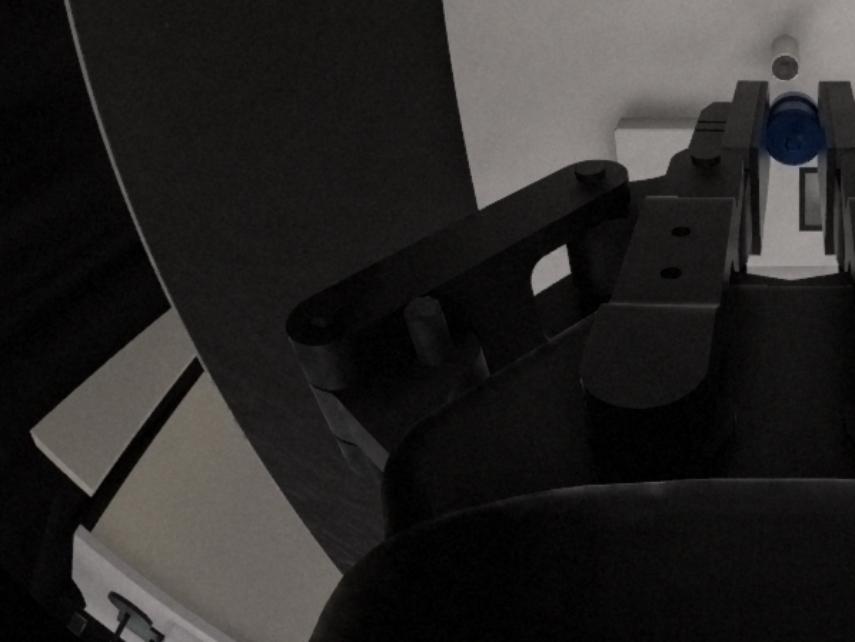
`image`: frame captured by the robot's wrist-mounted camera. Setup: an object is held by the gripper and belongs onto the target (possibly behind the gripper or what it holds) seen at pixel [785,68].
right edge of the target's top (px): (800, 67)
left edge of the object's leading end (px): (766, 118)
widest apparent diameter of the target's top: 31 px
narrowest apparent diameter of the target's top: 29 px
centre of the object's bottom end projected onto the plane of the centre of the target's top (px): (791, 73)
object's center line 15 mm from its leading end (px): (793, 136)
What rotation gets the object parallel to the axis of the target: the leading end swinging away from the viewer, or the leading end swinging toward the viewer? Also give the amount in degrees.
8.7 deg toward
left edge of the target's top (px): (769, 68)
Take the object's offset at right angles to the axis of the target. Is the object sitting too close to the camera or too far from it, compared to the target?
Too far
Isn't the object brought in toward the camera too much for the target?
No
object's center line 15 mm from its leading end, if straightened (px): (795, 146)
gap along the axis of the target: 27.9 mm
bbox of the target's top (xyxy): [770, 53, 800, 82]
